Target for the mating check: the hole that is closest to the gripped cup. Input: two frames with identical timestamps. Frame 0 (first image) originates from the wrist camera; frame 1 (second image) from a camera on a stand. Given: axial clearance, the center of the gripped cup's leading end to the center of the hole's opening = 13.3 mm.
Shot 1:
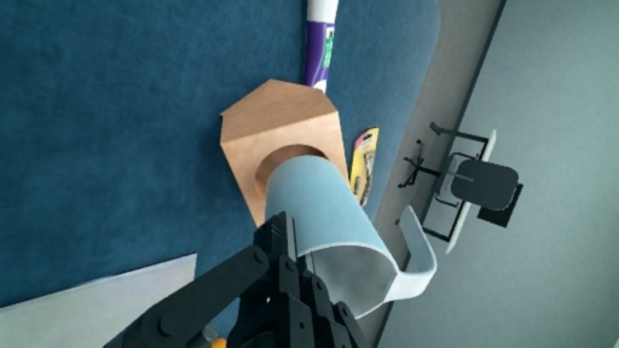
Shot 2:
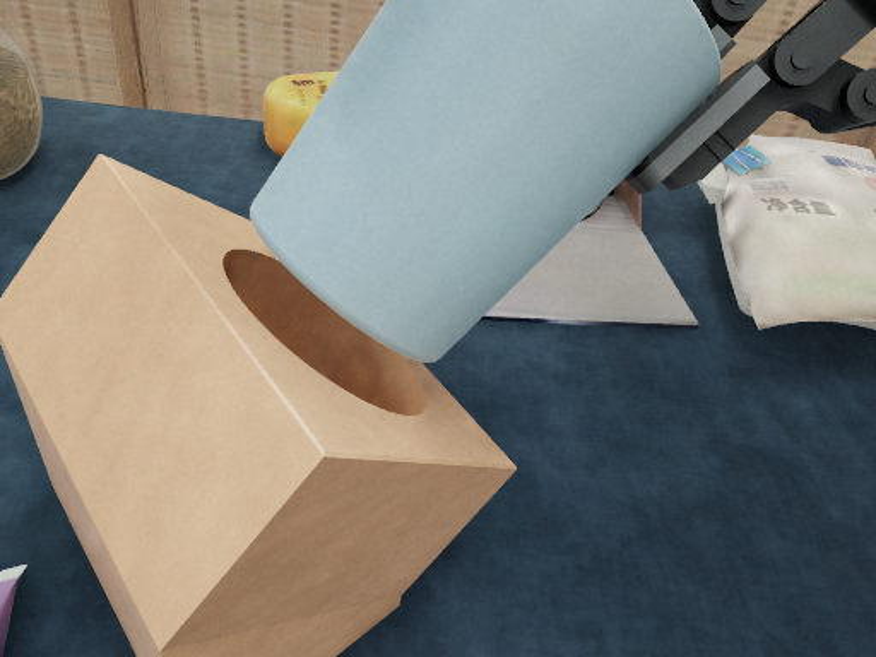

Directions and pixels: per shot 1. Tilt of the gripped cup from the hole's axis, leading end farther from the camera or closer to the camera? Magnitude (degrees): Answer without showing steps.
Closer, 0.3 deg
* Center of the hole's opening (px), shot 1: [294, 179]
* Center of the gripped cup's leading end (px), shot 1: [304, 186]
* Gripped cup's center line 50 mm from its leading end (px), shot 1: [314, 228]
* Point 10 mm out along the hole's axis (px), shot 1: [296, 185]
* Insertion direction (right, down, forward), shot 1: [-0.20, -0.54, 0.81]
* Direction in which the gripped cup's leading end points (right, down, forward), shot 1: [-0.17, -0.56, 0.81]
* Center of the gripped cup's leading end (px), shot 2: [344, 286]
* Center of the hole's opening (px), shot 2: [330, 329]
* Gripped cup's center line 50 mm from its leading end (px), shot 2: [462, 144]
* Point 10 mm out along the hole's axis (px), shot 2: [352, 302]
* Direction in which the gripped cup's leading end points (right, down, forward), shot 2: [-0.65, 0.75, 0.16]
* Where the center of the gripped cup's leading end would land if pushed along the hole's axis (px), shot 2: [315, 323]
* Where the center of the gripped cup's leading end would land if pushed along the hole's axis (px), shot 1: [301, 178]
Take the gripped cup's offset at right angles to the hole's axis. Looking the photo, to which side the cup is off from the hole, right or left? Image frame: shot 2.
Left
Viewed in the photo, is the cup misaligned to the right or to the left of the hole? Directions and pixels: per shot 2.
Left
